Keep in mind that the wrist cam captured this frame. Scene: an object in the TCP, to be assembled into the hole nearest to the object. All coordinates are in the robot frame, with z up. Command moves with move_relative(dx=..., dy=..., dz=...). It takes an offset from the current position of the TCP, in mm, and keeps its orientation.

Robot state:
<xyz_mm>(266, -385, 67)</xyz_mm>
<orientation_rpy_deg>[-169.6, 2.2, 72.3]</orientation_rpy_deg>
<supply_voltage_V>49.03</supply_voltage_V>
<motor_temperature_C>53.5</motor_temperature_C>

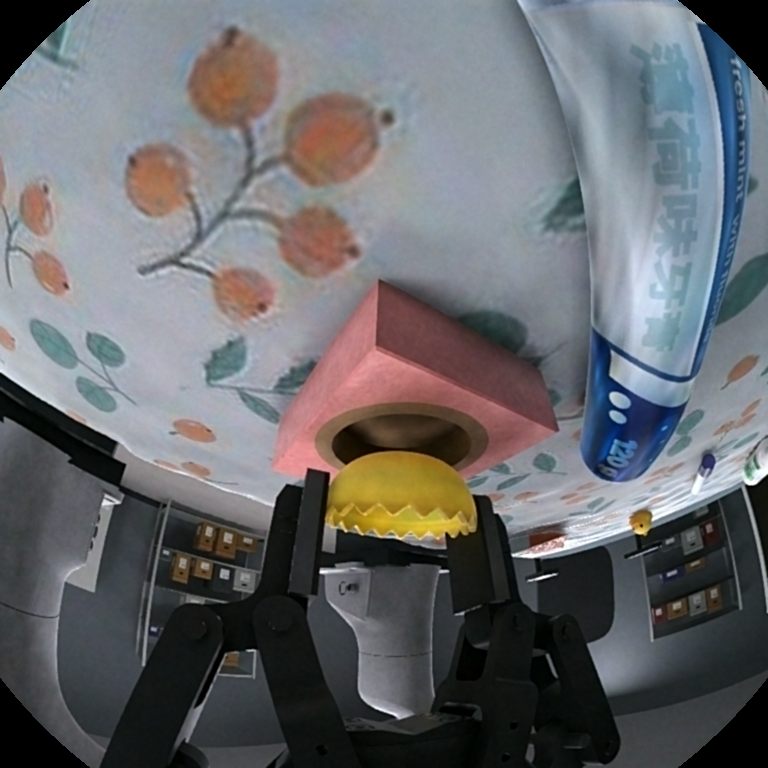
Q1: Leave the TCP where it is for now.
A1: move_relative(dx=0, dy=0, dz=0)
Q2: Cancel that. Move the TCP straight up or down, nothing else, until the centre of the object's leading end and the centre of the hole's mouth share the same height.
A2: move_relative(dx=0, dy=0, dz=-5)
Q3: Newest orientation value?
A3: [-169.6, 2.2, 72.3]
